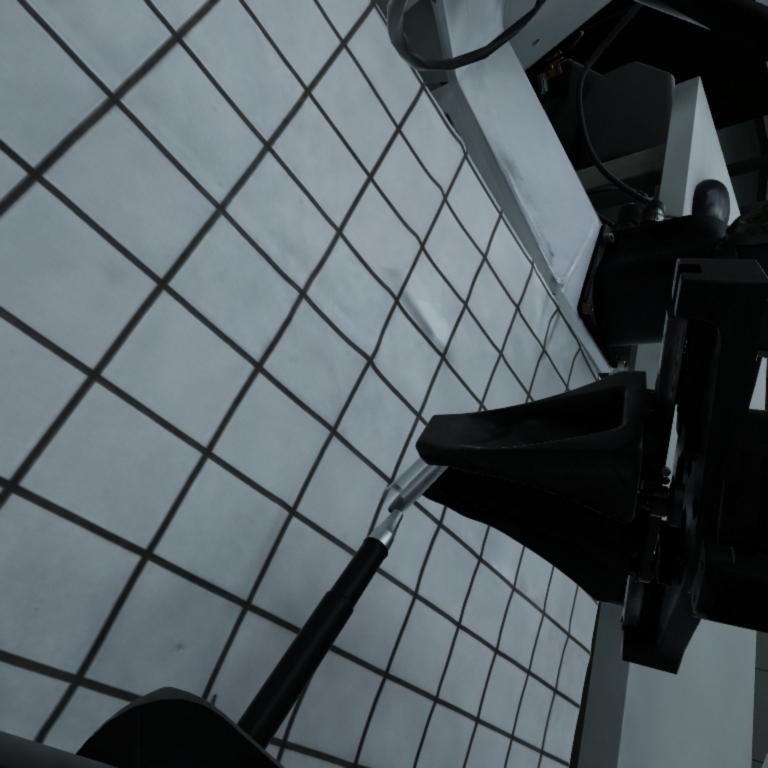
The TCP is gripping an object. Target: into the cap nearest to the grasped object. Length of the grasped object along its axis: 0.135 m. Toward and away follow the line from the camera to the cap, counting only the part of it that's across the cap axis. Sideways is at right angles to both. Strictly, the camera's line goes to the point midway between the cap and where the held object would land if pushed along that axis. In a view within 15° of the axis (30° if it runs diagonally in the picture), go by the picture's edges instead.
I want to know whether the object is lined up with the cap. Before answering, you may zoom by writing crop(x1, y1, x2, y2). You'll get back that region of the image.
crop(330, 460, 470, 600)
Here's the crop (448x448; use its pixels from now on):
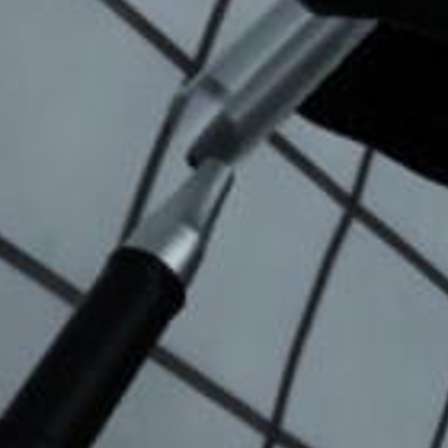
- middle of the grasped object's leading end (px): (219, 169)
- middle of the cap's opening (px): (204, 132)
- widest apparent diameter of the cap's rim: 88 px
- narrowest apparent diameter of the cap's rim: 52 px
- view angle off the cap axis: 54°
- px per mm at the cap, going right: 9.8
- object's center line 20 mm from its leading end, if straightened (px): (99, 292)
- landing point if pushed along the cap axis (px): (225, 163)
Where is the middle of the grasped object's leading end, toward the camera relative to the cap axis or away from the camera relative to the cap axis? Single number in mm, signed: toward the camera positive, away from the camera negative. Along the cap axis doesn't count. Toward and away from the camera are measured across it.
-1.1
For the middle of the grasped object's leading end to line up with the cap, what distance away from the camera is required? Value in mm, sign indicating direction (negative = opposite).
-1.1
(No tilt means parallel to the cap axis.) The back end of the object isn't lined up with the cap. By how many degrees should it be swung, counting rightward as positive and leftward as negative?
-9°
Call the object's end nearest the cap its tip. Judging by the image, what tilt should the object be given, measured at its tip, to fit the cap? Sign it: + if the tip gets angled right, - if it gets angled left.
9°
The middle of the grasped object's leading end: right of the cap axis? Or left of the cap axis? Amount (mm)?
3.7 mm right
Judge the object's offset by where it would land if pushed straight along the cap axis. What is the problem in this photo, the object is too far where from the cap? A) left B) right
B
